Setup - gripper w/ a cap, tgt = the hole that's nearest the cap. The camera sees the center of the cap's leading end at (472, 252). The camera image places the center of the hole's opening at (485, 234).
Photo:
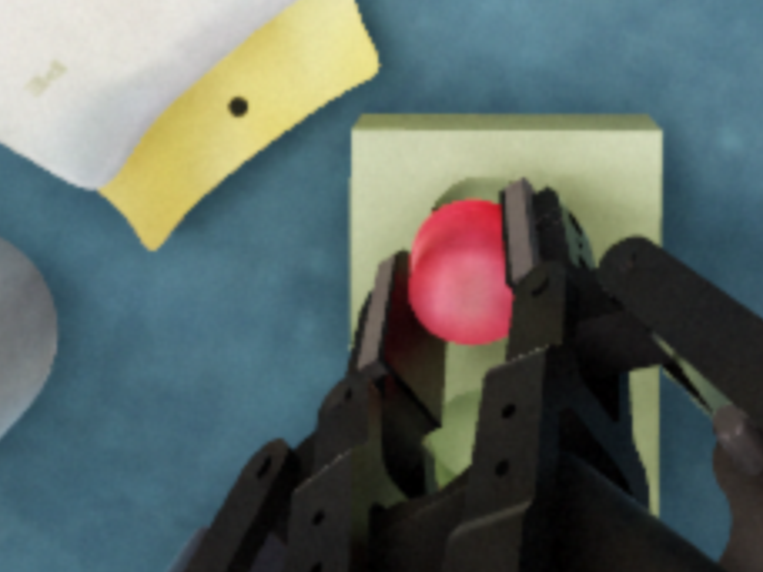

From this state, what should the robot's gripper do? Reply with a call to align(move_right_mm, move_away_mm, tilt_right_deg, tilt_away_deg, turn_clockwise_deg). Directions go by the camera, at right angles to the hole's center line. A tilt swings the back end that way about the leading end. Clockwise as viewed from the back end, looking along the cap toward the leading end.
align(3.2, 2.3, -2, -13, 0)
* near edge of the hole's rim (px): (488, 175)
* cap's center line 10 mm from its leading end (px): (472, 279)
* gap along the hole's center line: 17.6 mm
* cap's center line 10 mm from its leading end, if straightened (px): (471, 270)
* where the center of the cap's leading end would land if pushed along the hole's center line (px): (474, 225)
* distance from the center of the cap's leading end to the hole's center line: 4.0 mm
